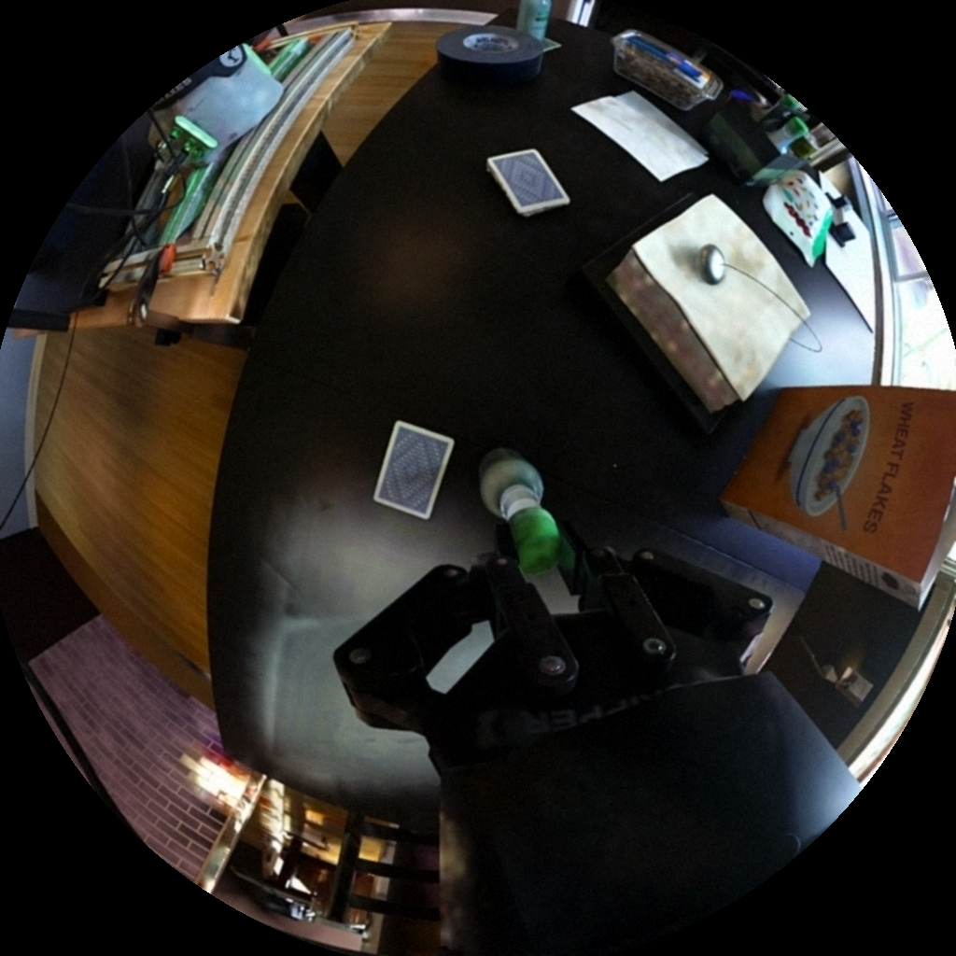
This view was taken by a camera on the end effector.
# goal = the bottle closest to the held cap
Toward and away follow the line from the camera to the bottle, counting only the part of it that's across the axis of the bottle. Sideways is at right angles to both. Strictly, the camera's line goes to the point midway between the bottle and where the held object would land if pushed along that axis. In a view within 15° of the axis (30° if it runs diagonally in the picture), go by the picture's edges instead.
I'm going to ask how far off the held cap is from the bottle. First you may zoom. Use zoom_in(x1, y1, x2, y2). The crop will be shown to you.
zoom_in(470, 480, 580, 590)
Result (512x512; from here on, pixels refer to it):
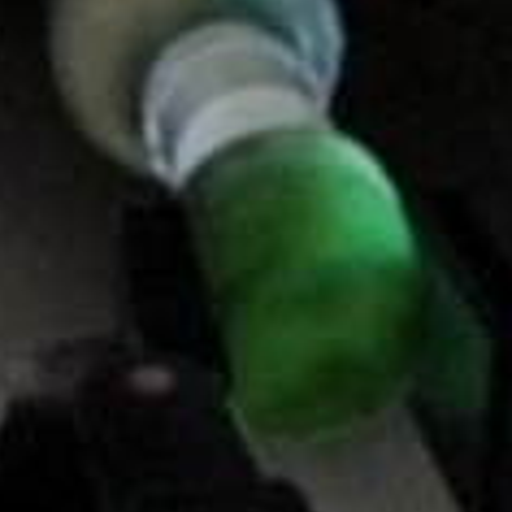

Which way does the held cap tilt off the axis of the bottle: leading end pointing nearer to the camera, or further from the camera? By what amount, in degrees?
nearer, 16°

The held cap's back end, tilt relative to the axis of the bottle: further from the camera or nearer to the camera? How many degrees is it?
further, 16°
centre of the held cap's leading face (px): [278, 220]
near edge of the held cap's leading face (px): [234, 136]
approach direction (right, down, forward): [-0.01, -0.18, 0.98]
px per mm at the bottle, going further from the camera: 7.8
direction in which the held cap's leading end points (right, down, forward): [-0.05, -0.46, 0.89]
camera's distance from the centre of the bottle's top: 19.2 cm
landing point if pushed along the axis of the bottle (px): [255, 170]
